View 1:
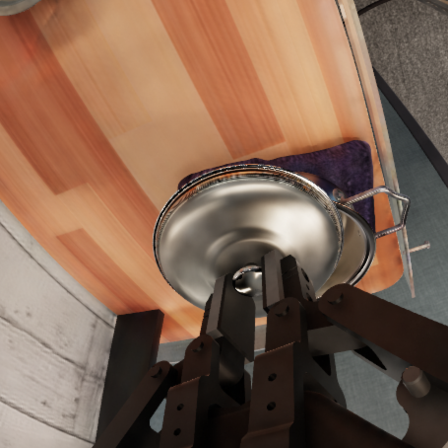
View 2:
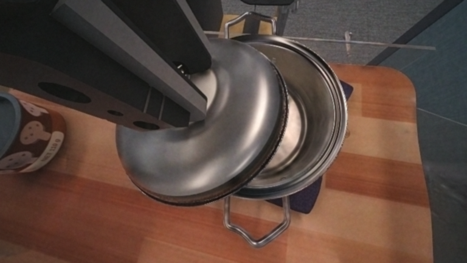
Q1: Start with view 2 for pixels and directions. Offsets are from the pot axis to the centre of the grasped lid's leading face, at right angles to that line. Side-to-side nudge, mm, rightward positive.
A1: 29.8 mm

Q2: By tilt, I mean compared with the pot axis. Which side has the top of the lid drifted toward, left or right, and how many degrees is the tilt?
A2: Left, 5°

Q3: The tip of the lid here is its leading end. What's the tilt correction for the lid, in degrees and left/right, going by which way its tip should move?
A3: 5° left

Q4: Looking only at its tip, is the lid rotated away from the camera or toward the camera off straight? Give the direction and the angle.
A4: Toward the camera, 10°
